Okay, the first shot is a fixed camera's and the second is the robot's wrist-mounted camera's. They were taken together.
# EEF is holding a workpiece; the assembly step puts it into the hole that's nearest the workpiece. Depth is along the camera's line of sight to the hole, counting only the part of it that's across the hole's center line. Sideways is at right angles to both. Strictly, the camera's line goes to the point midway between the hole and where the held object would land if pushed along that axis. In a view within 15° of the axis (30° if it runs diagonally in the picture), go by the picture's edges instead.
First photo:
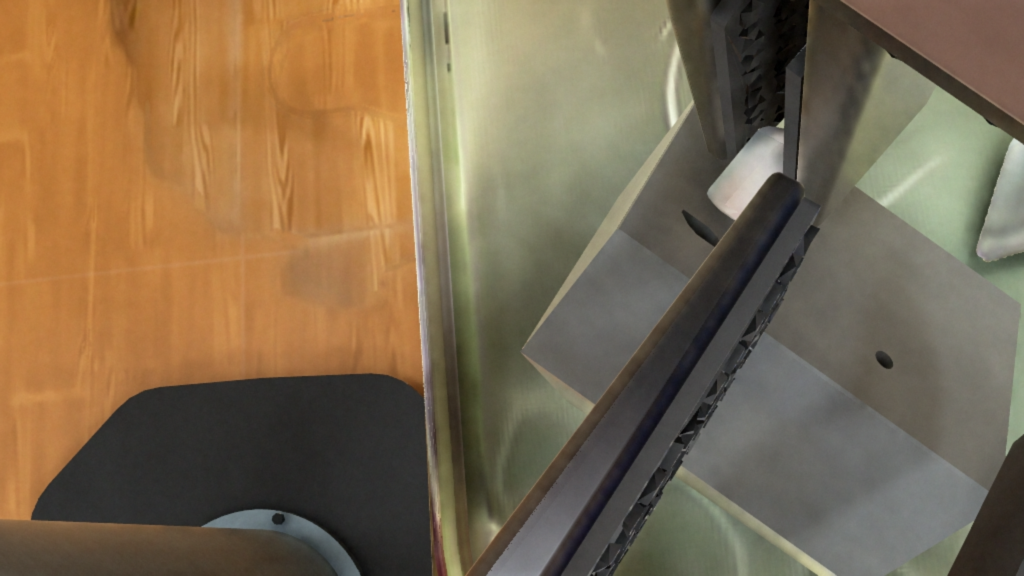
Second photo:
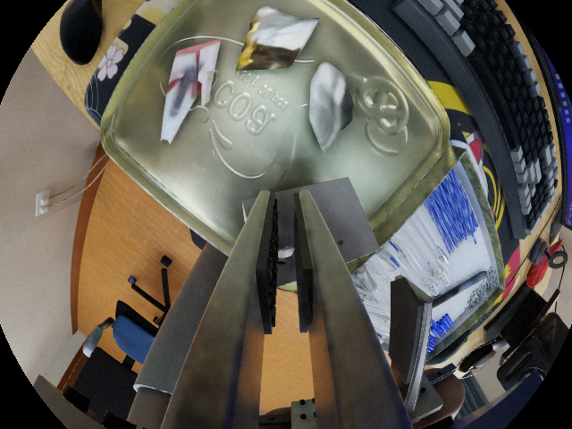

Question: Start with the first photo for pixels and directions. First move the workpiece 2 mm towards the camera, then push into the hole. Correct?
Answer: Yes. It's already straight, so go ahead.
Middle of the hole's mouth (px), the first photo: (702, 230)
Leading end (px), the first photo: (722, 210)
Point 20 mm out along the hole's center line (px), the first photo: (783, 138)
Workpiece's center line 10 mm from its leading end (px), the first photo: (761, 164)
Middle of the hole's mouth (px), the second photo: (282, 261)
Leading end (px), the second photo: (283, 256)
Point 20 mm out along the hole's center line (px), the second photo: (288, 253)
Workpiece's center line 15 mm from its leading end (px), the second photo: (287, 249)
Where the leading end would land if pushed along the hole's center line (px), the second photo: (282, 257)
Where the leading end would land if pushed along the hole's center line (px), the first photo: (708, 226)
